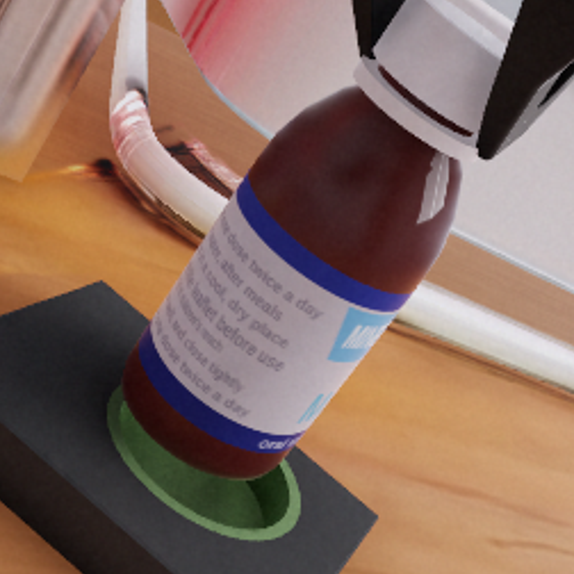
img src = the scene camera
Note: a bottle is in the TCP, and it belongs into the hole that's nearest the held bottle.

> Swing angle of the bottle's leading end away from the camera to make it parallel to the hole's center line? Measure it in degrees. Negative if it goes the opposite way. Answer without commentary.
-1.3
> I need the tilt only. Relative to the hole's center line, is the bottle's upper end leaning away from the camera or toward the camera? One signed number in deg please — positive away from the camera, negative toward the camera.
-1.3
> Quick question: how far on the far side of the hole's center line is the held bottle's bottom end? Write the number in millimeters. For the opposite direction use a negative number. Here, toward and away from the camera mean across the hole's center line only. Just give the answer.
2
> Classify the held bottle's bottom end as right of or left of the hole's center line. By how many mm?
left, 7 mm
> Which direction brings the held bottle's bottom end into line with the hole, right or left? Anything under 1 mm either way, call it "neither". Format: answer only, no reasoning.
right
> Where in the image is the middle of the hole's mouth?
(207,454)
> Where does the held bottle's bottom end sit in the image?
(197,419)
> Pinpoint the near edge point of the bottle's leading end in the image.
(167,458)
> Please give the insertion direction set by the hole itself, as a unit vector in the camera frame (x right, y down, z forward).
[-0.57, 0.72, 0.39]
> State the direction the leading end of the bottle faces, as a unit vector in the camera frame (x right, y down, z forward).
[-0.56, 0.72, 0.41]
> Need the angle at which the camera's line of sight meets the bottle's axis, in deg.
58.9°
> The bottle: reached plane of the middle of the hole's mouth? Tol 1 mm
no
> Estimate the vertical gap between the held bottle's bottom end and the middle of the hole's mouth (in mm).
5 mm
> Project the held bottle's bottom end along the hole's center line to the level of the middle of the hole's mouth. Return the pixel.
(186,435)
